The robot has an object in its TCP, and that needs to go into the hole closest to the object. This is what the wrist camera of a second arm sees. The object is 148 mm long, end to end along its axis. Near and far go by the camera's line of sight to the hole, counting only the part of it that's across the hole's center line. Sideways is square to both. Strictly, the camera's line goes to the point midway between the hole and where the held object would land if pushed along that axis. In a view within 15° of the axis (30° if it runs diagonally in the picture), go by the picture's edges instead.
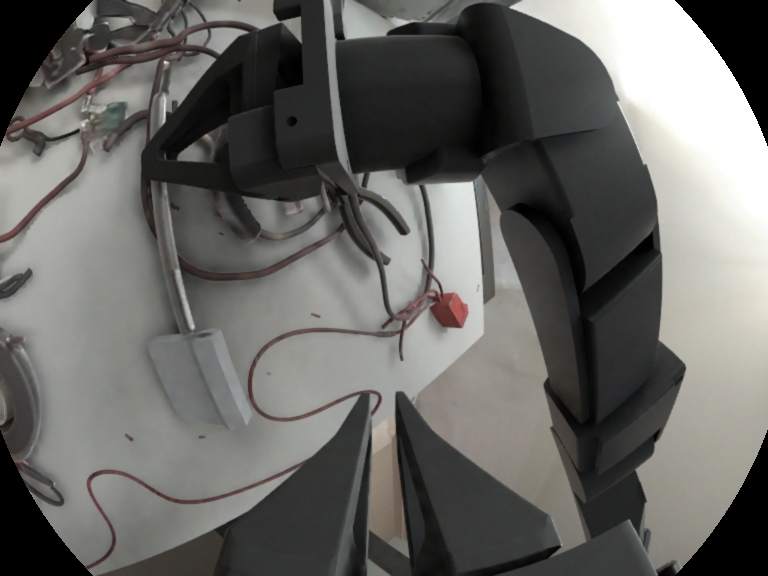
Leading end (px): [189, 336]
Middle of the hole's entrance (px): [203, 335]
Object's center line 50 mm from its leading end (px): [165, 238]
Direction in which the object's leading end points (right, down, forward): [0.12, 0.96, 0.25]
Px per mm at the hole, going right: 1.9
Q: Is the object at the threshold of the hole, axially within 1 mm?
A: Yes
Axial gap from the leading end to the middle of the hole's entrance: 1 mm
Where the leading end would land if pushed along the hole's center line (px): [189, 337]
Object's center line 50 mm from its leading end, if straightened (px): [164, 238]
